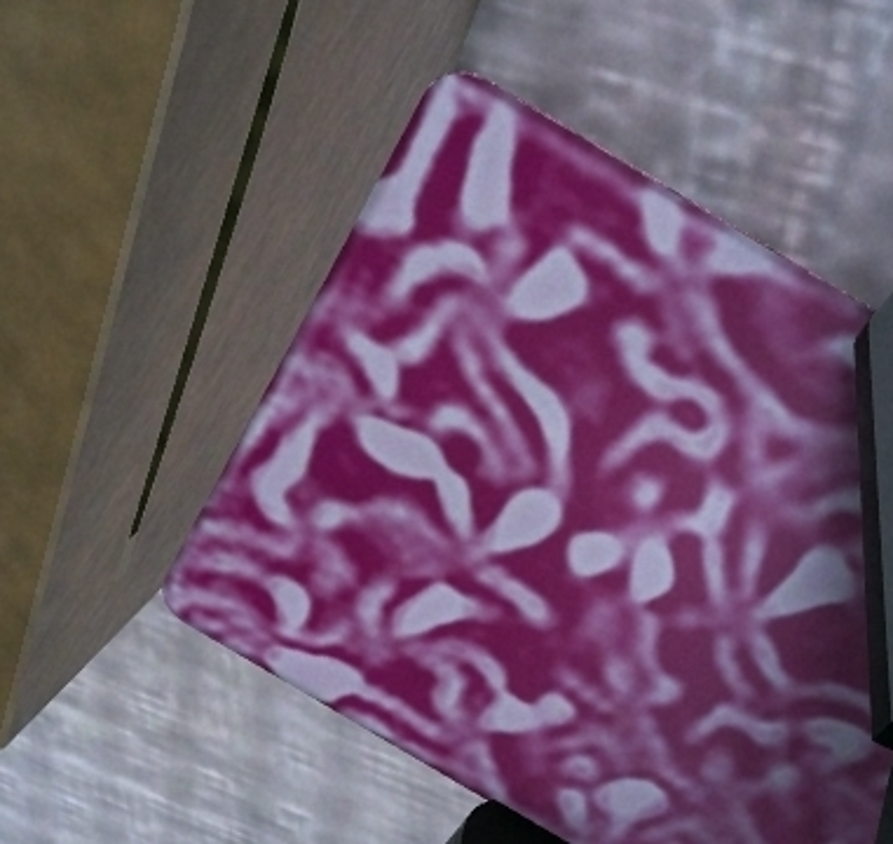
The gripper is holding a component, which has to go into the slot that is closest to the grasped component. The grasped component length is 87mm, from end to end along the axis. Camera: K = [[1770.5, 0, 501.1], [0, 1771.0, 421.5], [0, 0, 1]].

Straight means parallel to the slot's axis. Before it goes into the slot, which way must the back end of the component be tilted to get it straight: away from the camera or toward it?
The back end must be tilted 12° toward the camera.

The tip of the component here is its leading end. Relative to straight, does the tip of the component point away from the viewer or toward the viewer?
toward

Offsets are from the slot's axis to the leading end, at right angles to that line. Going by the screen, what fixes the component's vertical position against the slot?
Bring it higher

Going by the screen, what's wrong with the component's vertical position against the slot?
It's low

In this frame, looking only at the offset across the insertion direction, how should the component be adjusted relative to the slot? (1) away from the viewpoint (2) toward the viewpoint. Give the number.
1

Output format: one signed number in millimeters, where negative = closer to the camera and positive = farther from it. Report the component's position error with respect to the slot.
-6.7

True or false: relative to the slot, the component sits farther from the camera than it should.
False
